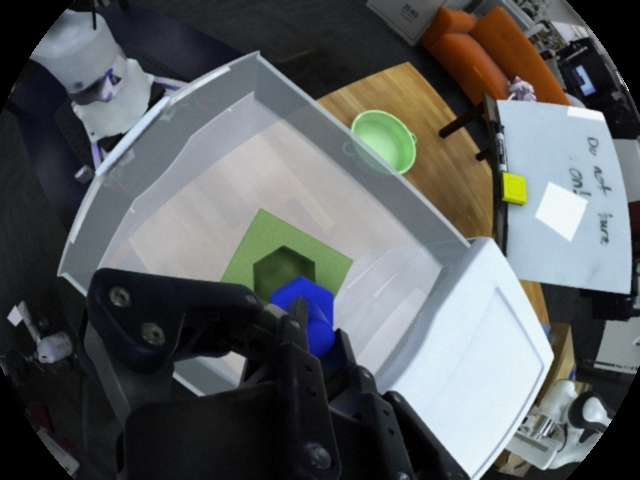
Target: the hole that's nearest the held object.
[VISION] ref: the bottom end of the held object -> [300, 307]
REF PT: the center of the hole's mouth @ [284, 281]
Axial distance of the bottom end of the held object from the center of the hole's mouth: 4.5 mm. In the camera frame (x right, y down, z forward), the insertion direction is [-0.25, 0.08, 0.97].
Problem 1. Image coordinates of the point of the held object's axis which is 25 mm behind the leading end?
[305, 319]

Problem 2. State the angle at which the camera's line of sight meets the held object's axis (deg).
19

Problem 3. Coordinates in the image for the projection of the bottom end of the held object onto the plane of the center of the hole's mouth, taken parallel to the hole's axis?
[299, 306]

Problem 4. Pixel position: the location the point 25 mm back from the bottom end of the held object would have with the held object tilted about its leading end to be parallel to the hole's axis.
[307, 315]

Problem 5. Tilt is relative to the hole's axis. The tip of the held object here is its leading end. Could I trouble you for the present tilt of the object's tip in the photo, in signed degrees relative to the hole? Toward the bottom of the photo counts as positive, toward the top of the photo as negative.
-7°

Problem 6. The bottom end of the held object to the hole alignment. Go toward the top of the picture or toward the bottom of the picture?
up
